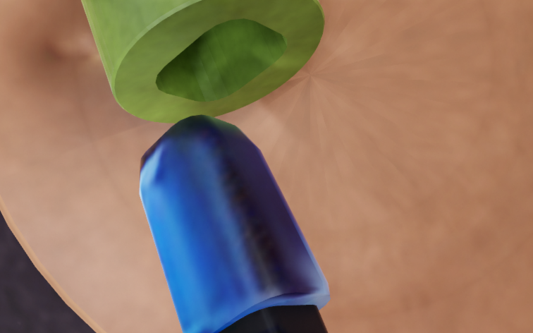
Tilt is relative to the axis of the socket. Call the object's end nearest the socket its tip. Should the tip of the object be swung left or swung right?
It should be swung right.

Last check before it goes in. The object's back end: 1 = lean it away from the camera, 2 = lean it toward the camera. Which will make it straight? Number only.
1

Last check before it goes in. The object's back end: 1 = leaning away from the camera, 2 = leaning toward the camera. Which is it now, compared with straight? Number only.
2

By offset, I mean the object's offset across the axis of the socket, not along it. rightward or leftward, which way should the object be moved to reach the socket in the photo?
rightward
